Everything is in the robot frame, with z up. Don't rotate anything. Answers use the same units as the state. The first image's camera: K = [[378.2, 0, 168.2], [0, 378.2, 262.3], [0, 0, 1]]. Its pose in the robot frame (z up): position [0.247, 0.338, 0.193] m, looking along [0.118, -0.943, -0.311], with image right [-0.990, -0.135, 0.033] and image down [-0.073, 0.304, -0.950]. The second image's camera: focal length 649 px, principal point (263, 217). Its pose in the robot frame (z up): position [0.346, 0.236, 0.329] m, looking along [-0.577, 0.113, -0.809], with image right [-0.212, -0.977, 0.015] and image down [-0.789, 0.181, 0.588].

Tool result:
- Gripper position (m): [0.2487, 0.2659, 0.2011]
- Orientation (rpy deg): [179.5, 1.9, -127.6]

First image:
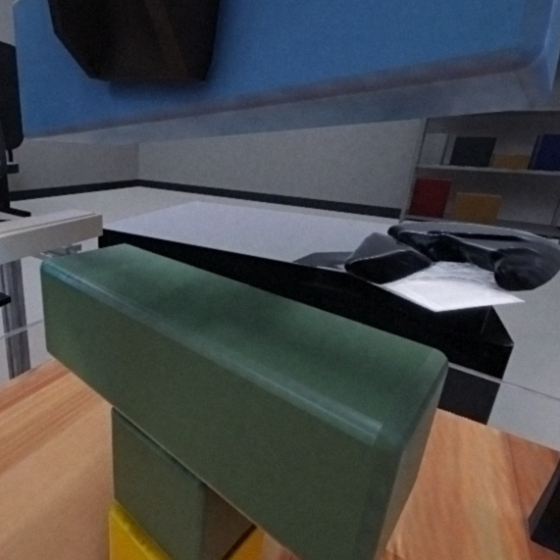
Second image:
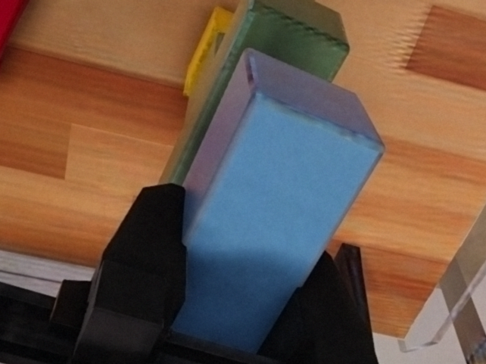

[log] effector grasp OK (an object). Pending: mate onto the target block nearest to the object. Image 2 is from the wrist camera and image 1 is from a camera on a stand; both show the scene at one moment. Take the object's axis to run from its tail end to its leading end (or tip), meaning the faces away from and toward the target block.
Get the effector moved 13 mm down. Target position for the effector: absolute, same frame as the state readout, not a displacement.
[0.2487, 0.2659, 0.1881]

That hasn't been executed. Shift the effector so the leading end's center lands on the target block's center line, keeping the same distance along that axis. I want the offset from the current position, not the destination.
[-0.0001, -0.0021, 0.0000]
